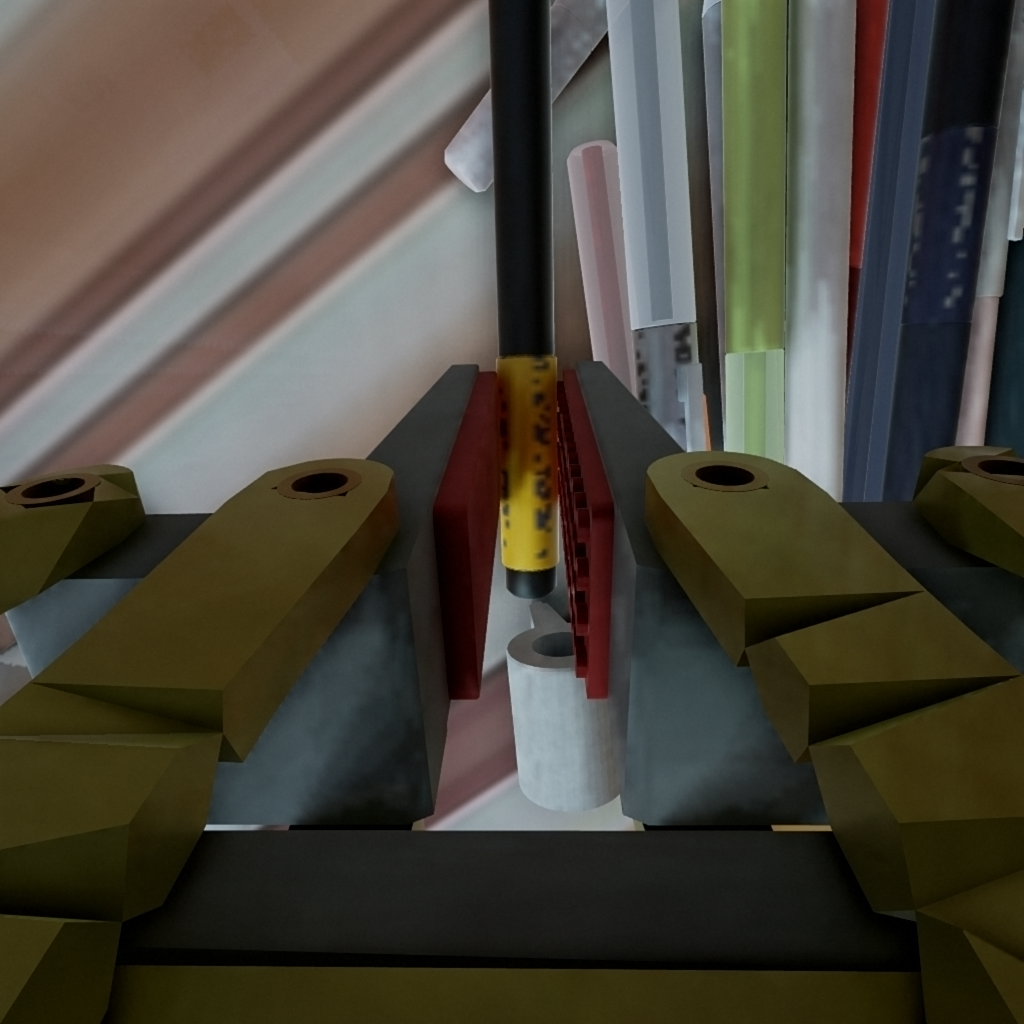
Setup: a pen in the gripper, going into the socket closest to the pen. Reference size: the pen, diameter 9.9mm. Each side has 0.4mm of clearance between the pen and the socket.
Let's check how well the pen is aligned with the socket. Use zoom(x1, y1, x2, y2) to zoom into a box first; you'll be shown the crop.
zoom(430, 360, 740, 670)
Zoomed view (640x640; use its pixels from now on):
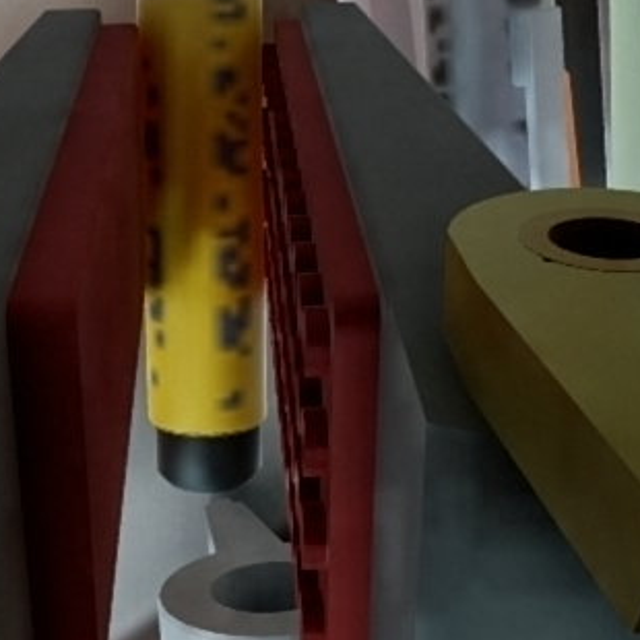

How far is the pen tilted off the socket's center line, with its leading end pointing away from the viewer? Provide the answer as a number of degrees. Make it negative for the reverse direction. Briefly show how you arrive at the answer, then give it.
If it were straight, the pen would be seen about 71° from end-on
It's seen about 71° from end-on
Its back end leans 71 - 71 = 0°
=> 0

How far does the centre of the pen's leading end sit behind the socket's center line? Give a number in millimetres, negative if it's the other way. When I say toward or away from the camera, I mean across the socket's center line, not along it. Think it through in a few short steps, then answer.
Leading end at (208, 479), socket at (272, 586)
Gap along the axis ≈ 9.9 mm
Pushed straight in, it lands at (218, 587)
Its miss has a component of 3.1 px away from the viewer
Scale that way ≈ 4.69 px/mm
Offset = 3.1 / 4.69 = 0.7 mm
=> 0.7

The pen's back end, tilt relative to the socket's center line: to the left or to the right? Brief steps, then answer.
Leading end at (208, 479)
30 mm back along its center line: (201, 126)
If it were straight, that would be at (177, 128)
The difference has a component of 23.8 px to the right
At about 12.34 px/mm, that's 23.8 / 12.34 = 1.9 mm
Its back end leans asin(1.9 / 30) = 4° that way, so its leading end points to the left
=> right

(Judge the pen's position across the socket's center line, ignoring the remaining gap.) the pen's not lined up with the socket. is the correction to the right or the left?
to the right

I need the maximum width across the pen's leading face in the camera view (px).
105 px

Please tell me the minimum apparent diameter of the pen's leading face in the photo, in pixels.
34 px

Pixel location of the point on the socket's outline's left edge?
(209, 590)

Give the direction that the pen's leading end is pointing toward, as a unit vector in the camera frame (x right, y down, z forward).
[0.03, 0.98, 0.21]

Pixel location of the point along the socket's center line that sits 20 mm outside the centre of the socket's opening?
(254, 362)
